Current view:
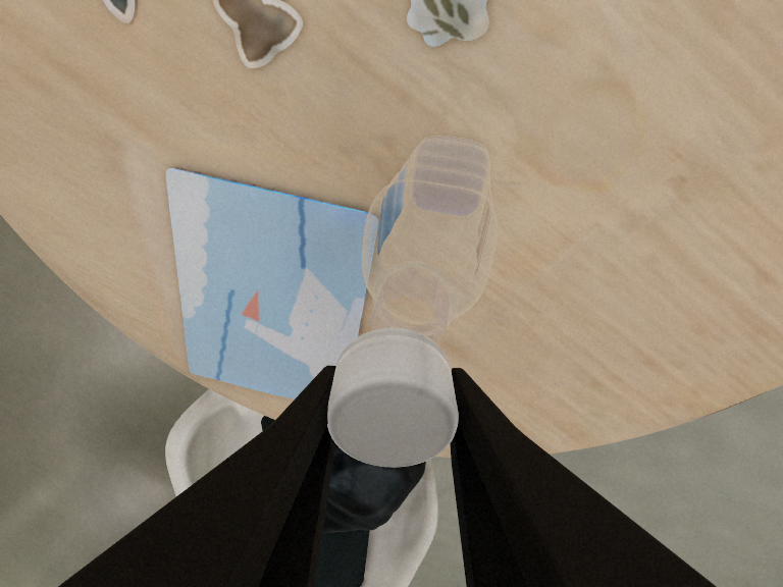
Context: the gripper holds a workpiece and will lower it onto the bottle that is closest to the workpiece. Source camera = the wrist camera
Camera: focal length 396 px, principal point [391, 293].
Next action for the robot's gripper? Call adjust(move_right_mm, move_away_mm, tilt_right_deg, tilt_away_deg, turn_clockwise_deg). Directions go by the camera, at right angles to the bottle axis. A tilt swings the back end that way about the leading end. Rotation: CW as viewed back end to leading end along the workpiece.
adjust(0.3, 2.0, -10, 2, 0)
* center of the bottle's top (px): [406, 325]
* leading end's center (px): [393, 368]
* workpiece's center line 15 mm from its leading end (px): [392, 408]
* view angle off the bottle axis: 36°
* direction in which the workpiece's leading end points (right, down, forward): [0.02, -0.51, 0.86]
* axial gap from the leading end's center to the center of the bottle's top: 25 mm
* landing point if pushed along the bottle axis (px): [406, 320]
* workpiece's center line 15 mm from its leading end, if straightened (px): [382, 407]
